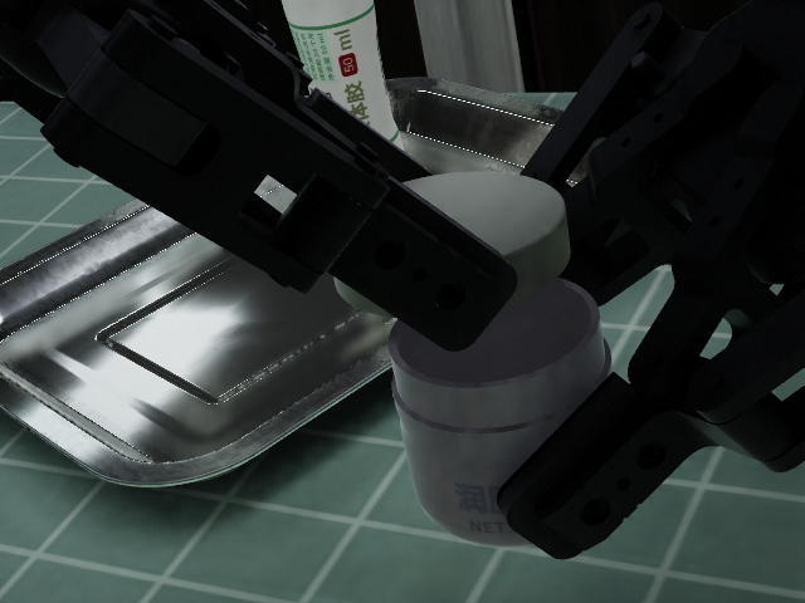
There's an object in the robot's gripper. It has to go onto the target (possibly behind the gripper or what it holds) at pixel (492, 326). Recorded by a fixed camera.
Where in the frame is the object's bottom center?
(451, 264)

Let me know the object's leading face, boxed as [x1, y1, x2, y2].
[335, 215, 570, 320]

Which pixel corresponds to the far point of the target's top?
(481, 273)

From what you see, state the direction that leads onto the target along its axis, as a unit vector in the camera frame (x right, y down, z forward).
[0.19, 0.84, 0.50]

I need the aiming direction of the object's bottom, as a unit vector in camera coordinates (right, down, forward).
[0.15, 0.89, 0.44]

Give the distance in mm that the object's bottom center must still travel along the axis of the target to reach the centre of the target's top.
4.3 mm

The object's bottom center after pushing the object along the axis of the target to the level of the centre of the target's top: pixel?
(455, 280)

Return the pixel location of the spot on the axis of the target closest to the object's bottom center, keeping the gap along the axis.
(489, 308)

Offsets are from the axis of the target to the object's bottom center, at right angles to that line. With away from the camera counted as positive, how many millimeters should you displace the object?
-21.9 mm

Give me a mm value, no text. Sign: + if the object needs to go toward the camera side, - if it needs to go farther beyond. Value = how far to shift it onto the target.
21.9

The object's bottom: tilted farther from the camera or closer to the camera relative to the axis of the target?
closer

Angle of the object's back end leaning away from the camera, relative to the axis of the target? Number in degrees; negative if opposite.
+4

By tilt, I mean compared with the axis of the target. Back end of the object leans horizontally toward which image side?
Right

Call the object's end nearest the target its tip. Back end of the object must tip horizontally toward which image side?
Left

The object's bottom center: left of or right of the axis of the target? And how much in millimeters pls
6.1 mm left

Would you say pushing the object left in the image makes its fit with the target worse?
Yes
